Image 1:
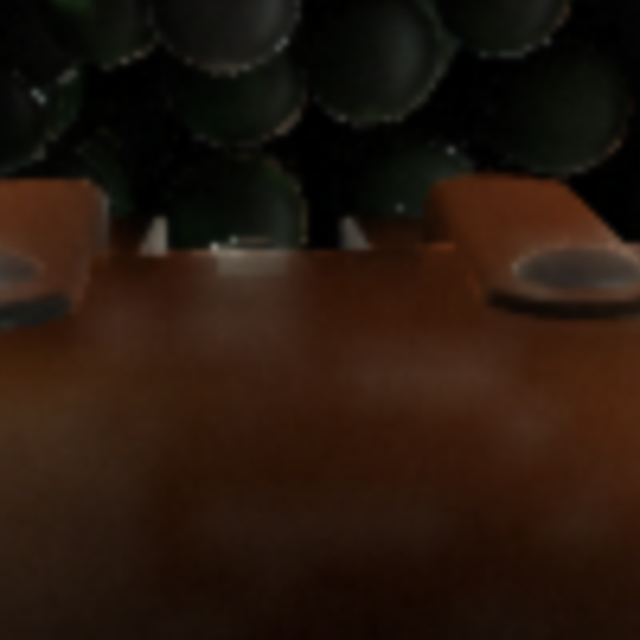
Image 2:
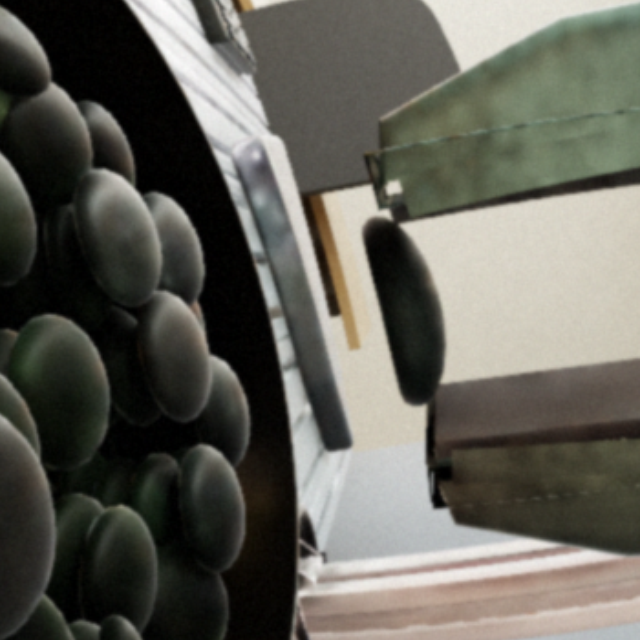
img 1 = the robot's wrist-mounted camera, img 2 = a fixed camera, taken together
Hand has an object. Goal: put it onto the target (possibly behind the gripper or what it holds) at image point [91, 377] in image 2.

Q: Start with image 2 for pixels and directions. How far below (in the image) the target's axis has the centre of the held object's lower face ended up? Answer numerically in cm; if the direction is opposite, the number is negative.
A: 0.03
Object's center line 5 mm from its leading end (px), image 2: [425, 304]

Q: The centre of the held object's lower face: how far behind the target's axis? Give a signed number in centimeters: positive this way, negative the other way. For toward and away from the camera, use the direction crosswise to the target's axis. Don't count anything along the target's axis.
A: -0.16

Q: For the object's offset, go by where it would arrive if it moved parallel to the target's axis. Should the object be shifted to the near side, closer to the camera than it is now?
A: No
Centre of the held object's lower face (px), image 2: [383, 314]
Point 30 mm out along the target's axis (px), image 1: [248, 309]
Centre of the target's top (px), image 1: [240, 239]
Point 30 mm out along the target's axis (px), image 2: [317, 325]
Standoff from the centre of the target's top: 3.79 cm

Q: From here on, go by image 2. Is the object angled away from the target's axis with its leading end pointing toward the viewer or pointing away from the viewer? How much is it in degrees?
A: 0 degrees

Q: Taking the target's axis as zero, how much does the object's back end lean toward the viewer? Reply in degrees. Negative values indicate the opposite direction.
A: 0
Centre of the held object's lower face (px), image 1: [251, 319]
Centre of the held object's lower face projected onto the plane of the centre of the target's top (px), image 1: [241, 228]

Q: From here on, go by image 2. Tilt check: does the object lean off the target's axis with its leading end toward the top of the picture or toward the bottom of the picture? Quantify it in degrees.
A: Down, 1 degree
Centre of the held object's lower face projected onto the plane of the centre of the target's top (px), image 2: [86, 381]

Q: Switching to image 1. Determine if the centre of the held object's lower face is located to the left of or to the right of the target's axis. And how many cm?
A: Right, 0.02 cm
